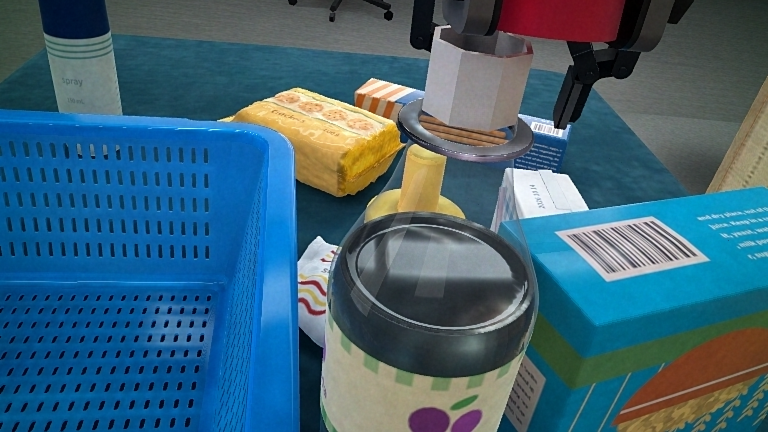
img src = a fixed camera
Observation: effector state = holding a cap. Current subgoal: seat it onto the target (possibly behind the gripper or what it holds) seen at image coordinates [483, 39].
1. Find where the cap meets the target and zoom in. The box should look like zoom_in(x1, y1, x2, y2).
zoom_in(300, 0, 700, 400)
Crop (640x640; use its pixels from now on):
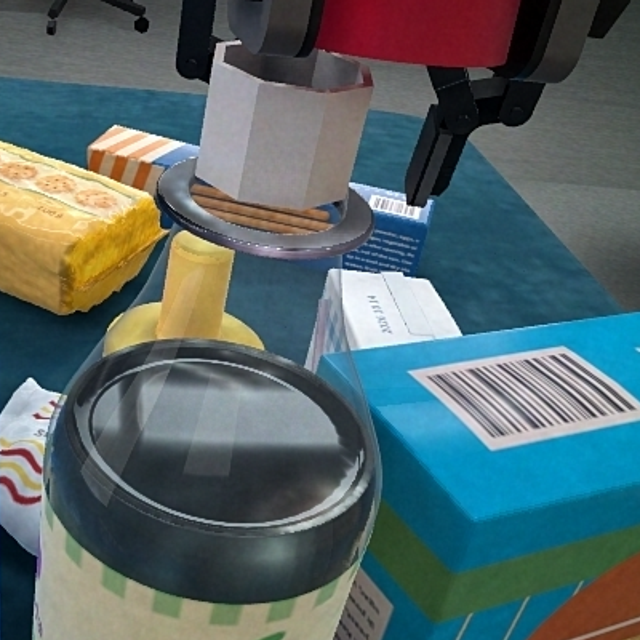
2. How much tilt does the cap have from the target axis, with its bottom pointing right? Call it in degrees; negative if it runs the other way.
3.4
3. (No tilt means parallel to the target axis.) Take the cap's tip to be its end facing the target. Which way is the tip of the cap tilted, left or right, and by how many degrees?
Right, 3.4 degrees
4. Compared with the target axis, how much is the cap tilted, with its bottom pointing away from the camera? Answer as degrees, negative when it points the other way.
-7.8
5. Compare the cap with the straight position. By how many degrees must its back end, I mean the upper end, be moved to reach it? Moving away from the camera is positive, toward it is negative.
-7.8°
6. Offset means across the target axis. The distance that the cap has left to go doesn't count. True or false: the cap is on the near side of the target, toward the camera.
True
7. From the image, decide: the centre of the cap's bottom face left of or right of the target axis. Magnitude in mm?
12.9 mm right
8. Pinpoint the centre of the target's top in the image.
(293, 63)
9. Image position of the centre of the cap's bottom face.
(392, 47)
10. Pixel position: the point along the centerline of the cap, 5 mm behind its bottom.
(400, 8)
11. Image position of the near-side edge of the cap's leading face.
(393, 61)
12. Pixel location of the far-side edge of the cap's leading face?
(391, 35)
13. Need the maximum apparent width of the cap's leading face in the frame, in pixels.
222
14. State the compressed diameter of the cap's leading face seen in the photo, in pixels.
26
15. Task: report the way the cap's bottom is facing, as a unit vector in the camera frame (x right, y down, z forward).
[-0.09, 0.90, 0.42]
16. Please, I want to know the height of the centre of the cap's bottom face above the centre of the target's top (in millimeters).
5.3
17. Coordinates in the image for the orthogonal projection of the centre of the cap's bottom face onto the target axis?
(300, 26)
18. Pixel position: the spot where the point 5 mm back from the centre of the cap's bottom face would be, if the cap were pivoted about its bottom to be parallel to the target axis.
(402, 9)
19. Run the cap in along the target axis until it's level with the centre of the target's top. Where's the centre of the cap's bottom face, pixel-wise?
(382, 85)
